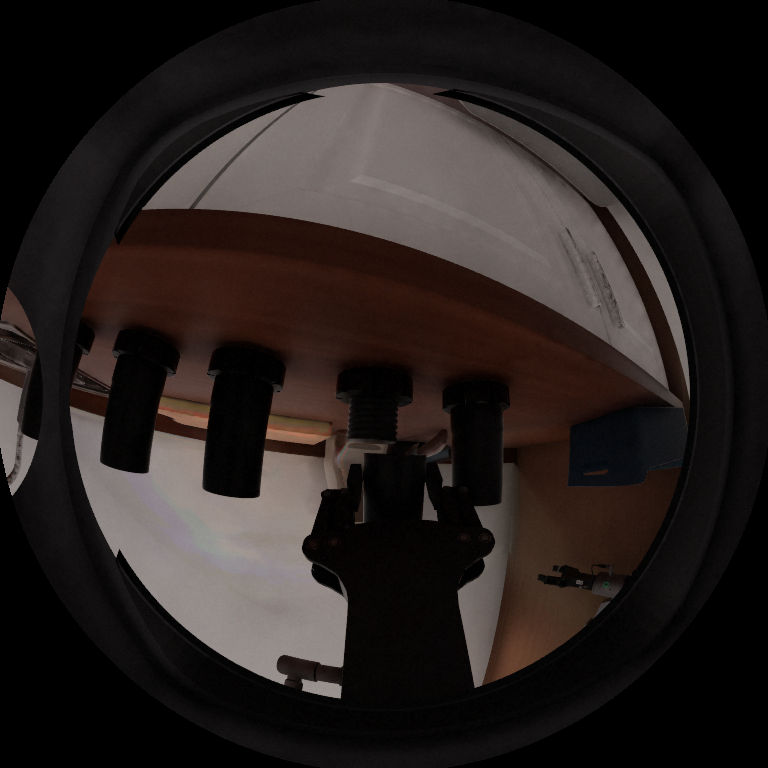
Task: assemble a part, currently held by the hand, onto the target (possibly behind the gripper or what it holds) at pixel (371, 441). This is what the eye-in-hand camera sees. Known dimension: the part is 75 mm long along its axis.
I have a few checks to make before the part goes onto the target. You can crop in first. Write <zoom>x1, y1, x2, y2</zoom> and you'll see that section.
<zoom>300, 360, 470, 530</zoom>
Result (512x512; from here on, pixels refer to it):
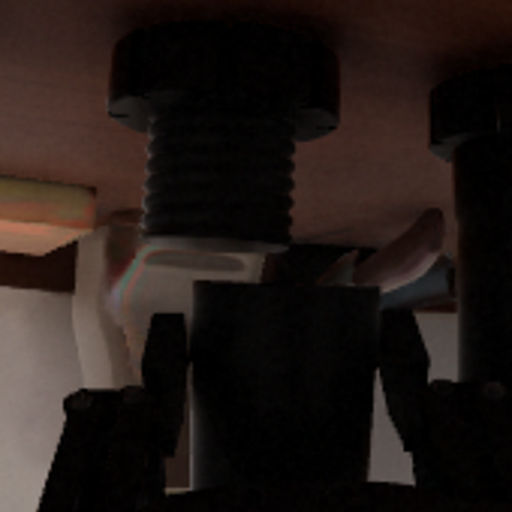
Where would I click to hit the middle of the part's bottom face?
(286,283)
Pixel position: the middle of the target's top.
(213,246)
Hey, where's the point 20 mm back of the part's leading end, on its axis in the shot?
(283,369)
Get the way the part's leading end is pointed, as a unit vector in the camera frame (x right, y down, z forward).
[0.04, -0.97, 0.25]
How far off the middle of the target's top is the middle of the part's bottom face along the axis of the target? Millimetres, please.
8.0 mm
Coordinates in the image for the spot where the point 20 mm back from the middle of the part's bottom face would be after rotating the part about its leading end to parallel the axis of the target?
(283,370)
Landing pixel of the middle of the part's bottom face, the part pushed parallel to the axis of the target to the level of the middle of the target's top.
(288,249)
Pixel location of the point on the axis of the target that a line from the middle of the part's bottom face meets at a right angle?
(212,280)
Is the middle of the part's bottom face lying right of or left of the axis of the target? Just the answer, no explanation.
Right
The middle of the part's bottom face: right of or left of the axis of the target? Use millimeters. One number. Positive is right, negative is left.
17.1
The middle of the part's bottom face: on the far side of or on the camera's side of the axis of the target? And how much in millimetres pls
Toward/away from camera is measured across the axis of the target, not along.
Hard to tell from this view: somewhere between 5.0 mm to the camera's side and 23.0 mm to the far side. I'd look again from closer, or from another side.
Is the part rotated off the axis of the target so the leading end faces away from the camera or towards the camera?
Towards
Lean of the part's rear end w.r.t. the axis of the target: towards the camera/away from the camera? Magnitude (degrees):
3.5° away
